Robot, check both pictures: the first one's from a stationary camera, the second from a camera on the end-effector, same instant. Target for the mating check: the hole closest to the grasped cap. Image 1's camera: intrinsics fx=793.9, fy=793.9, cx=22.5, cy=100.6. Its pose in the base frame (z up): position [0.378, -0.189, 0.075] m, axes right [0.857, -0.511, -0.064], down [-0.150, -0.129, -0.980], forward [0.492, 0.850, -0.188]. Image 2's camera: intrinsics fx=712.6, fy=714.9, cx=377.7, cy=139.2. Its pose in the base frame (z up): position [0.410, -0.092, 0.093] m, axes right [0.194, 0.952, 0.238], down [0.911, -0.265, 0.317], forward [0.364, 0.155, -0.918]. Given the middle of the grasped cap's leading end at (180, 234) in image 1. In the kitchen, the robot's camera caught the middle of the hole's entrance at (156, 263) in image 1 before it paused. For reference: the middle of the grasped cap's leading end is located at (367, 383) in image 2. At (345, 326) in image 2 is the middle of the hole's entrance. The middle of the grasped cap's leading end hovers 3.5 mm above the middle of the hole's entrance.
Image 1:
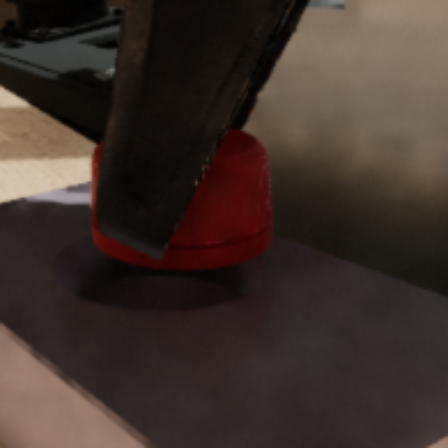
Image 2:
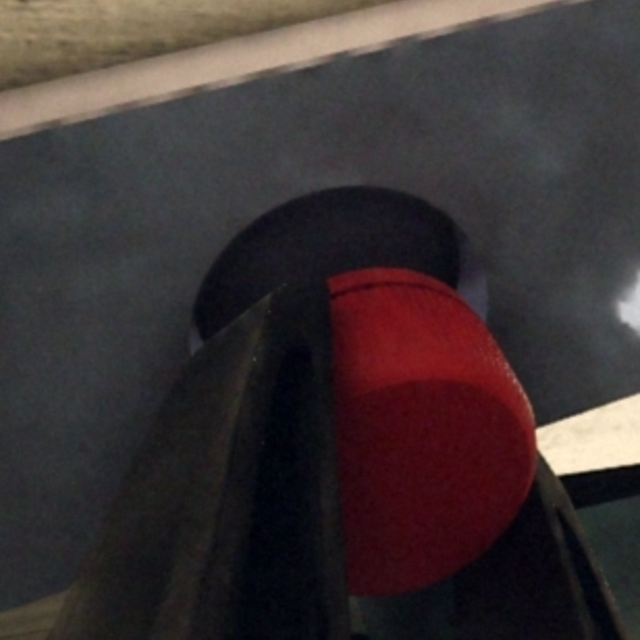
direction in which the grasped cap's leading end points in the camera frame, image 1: [0.07, 0.98, 0.19]
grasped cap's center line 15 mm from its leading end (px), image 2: (401, 477)
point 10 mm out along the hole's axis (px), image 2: (364, 378)
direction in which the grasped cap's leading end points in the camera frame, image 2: [-0.24, -0.31, 0.92]
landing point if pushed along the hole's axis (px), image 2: (360, 365)
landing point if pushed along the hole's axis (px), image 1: (181, 253)

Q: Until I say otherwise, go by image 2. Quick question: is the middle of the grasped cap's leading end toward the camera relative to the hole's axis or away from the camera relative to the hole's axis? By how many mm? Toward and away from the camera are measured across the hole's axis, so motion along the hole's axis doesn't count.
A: away, 6 mm
